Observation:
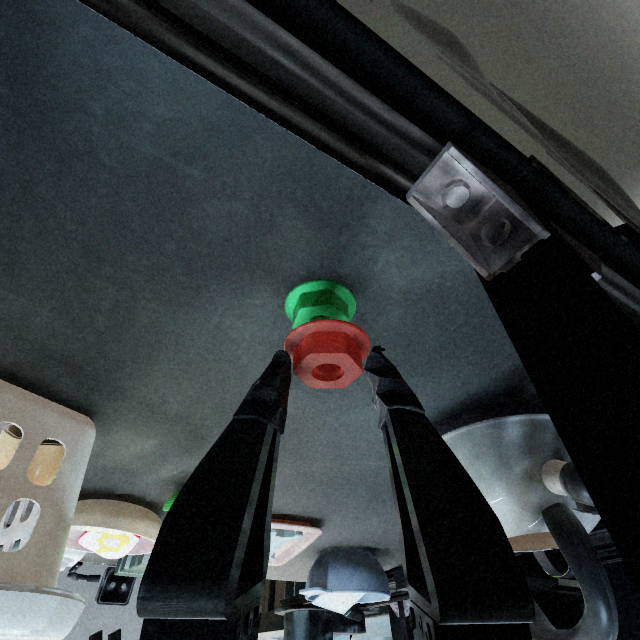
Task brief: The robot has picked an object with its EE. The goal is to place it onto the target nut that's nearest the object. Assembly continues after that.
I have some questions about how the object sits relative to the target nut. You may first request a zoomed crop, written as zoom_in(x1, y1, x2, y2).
zoom_in(260, 220, 440, 400)
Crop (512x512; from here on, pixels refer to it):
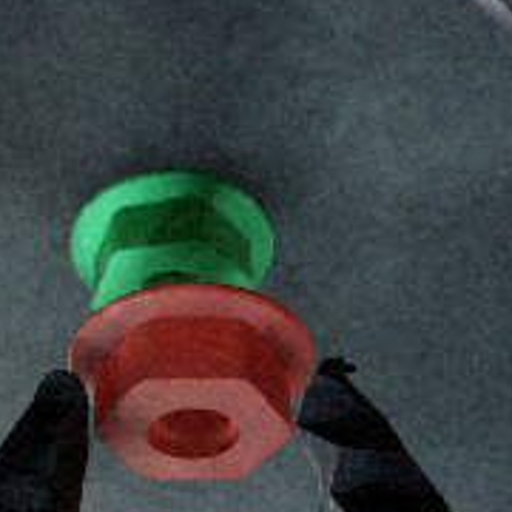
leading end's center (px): (191, 358)
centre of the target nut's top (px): (172, 298)
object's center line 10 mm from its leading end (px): (192, 417)
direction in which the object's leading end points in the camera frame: [-0.01, -0.75, 0.66]
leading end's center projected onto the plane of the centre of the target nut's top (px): (187, 259)
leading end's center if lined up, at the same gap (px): (174, 396)
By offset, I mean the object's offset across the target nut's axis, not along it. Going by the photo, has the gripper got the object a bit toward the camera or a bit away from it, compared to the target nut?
A bit toward the camera, 8.7 mm.
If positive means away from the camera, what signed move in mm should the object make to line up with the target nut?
+8.7 mm
